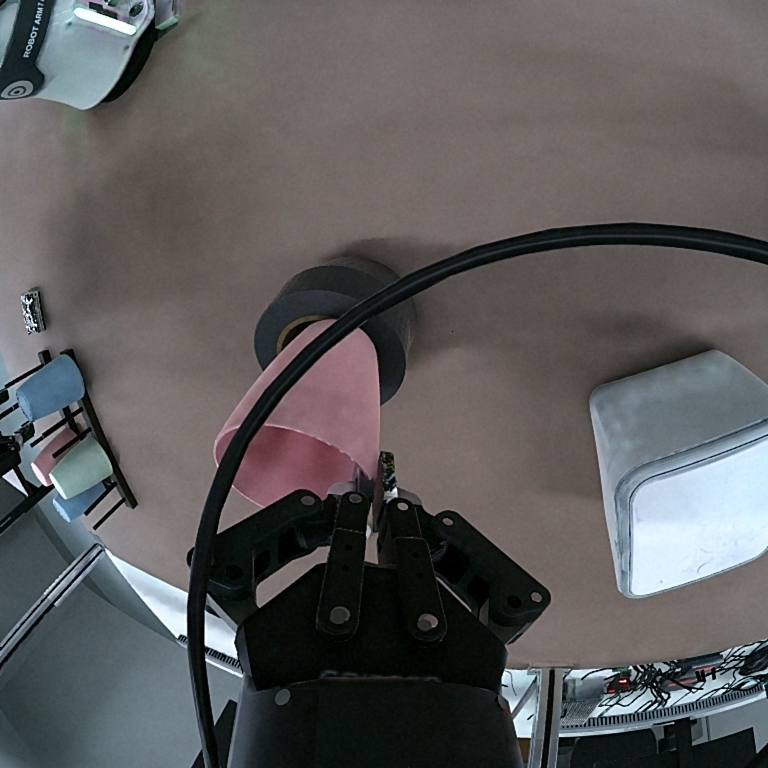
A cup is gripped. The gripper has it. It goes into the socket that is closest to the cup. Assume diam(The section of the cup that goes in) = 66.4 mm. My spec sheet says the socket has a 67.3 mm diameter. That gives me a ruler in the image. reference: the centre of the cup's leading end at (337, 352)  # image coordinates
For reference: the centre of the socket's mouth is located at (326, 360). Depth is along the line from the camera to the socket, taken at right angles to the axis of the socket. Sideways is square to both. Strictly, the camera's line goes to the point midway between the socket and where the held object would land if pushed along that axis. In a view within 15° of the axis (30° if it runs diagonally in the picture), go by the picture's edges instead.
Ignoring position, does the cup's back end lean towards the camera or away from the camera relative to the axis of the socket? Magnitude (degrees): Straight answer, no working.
1° towards

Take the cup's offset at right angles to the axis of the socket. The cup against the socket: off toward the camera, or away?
toward the camera

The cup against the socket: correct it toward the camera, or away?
away

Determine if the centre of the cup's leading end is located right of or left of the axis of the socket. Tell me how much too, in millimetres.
4.7 mm right

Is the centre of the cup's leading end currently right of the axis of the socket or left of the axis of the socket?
right

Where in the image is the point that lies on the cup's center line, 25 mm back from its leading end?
(328, 375)

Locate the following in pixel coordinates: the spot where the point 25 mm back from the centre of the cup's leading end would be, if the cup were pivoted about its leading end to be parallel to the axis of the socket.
(328, 376)

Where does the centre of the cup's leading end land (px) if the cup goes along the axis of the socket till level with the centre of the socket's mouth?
(338, 348)
